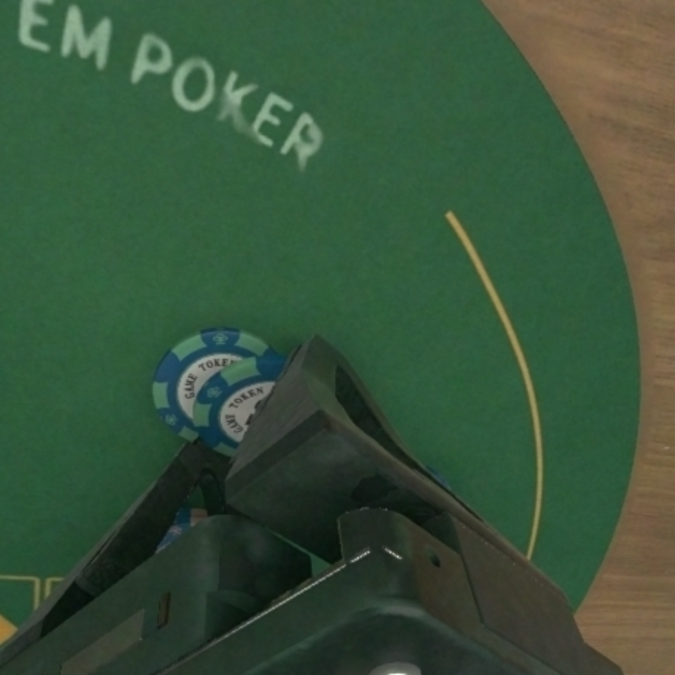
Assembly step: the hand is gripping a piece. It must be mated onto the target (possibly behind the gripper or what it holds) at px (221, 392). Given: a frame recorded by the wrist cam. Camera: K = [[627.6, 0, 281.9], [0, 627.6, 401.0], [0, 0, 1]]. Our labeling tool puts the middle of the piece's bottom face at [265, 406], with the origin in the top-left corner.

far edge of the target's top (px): [231, 446]
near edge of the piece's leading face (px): [257, 354]
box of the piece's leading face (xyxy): [192, 353, 335, 452]
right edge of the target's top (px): [288, 381]
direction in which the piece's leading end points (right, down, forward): [-0.15, -0.72, 0.68]
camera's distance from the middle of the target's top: 18.5 cm
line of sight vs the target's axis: 31.9°
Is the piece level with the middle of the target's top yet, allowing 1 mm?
no
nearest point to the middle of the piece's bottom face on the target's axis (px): [224, 416]
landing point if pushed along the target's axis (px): [259, 383]
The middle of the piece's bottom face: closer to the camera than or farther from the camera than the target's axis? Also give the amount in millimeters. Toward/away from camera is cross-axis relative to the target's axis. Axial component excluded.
closer, 1 mm
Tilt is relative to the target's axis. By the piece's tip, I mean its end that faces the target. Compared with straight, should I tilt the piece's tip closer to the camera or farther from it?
Farther from the camera.
